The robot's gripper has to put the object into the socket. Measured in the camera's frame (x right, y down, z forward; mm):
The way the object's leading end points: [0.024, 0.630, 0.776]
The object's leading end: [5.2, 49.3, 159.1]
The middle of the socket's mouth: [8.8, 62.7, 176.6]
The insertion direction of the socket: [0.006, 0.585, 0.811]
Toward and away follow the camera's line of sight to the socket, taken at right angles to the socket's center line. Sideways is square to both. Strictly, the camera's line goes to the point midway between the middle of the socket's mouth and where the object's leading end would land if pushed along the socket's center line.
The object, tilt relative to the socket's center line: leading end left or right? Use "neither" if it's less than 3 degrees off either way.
neither
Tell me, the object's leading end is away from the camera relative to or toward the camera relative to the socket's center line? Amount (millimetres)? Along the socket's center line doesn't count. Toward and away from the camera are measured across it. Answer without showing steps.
0.2 mm away
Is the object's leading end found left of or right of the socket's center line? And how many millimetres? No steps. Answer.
3.6 mm left
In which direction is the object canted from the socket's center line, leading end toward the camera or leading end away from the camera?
Toward
